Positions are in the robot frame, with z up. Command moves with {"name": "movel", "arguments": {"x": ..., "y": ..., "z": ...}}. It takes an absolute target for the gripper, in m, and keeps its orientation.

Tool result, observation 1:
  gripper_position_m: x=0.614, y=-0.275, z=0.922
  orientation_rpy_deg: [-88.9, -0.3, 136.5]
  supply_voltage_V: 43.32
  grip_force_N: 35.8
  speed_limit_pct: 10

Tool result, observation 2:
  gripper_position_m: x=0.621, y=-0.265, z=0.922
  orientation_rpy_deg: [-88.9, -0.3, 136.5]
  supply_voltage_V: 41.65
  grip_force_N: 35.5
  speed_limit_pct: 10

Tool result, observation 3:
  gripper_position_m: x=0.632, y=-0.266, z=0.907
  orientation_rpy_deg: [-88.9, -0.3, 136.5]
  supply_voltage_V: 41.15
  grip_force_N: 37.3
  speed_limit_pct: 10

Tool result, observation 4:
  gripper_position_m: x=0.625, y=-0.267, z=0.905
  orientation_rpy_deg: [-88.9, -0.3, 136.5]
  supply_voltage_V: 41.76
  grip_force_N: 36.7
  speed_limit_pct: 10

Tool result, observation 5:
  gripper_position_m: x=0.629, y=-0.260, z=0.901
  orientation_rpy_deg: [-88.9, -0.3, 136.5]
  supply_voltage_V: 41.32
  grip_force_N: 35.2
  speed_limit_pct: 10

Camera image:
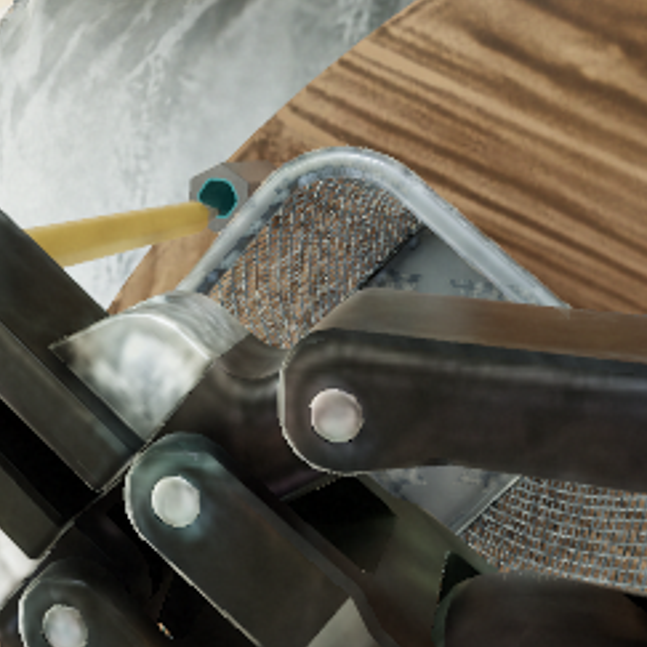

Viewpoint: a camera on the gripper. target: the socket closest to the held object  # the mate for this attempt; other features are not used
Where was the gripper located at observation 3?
x=0.632, y=-0.266, z=0.907
